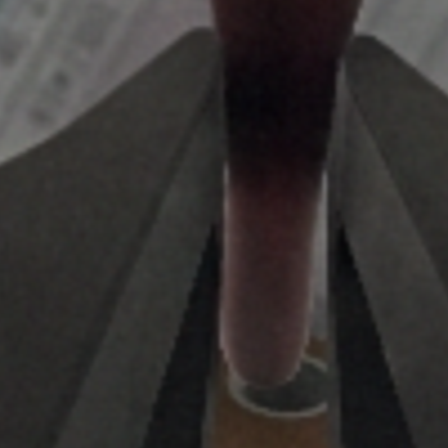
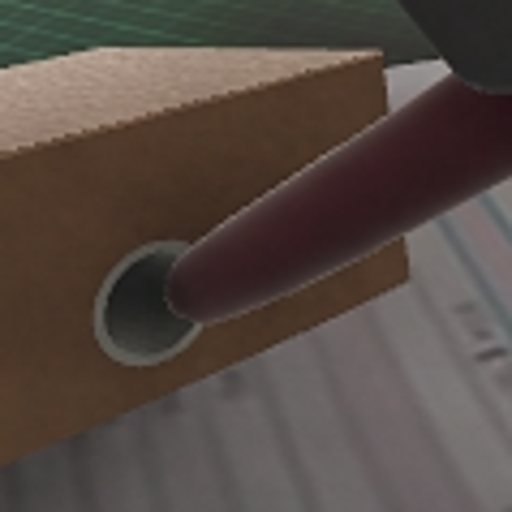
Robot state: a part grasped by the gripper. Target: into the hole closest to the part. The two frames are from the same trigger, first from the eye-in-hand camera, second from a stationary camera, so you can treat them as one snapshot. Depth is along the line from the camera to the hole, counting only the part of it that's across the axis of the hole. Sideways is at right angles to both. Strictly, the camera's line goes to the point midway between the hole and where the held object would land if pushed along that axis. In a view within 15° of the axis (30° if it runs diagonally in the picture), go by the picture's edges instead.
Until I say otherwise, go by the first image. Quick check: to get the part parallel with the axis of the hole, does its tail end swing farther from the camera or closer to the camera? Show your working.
If it were straight, the part would be seen about 47° from end-on
It's seen about 20° from end-on
Its tail end leans 47 - 20 = 27° closer to the camera, so its leading end points farther from the camera
Answer: Farther
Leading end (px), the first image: (262, 369)
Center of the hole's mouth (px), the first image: (285, 384)
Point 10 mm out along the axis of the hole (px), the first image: (288, 315)
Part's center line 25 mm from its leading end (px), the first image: (268, 275)
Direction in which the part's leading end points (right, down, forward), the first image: [0.00, 0.44, 0.90]
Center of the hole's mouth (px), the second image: (156, 303)
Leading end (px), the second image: (194, 292)
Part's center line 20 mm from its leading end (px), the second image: (309, 225)
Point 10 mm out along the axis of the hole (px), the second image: (231, 326)
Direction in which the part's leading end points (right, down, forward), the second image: [-0.51, 0.43, 0.74]
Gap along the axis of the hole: 2.3 mm
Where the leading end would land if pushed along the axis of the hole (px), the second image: (178, 287)
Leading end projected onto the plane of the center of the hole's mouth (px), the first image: (262, 384)

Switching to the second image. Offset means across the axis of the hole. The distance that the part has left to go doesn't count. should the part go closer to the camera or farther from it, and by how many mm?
closer to the camera, 1.8 mm

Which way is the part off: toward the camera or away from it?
Away from the camera, 1.8 mm.
